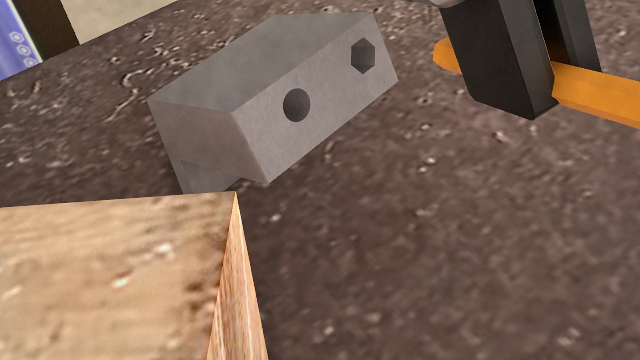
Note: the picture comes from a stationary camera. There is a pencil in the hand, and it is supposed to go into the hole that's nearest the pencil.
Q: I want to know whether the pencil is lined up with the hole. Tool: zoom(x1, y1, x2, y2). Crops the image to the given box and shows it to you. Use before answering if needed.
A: zoom(280, 0, 470, 190)
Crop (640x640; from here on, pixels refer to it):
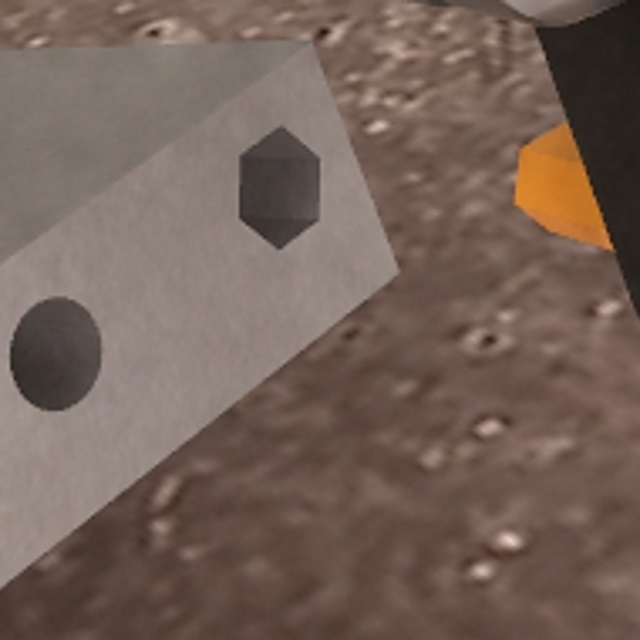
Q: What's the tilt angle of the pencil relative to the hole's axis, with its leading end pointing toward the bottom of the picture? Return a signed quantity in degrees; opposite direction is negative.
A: -8
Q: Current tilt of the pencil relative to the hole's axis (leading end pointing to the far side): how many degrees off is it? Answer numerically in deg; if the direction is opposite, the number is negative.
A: 14
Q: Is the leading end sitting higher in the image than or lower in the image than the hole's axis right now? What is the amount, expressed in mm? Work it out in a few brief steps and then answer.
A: Leading end at (557, 177), hole at (280, 188)
Gap along the axis ≈ 32.7 mm
Pushed straight in, it lands at (262, 168)
Its miss has a component of 18.6 px toward the top of the picture
Scale that way ≈ 12.35 px/mm
Offset = 18.6 / 12.35 = 1.5 mm
Answer: 1.5 mm higher
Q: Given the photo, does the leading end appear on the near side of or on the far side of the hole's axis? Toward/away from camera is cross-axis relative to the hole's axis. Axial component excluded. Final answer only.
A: near side
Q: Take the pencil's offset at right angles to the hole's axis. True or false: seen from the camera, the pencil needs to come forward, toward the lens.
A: False
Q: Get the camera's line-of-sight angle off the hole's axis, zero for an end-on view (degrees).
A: 41
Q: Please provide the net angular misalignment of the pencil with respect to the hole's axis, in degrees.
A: 15
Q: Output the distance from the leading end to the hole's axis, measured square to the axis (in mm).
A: 2.5
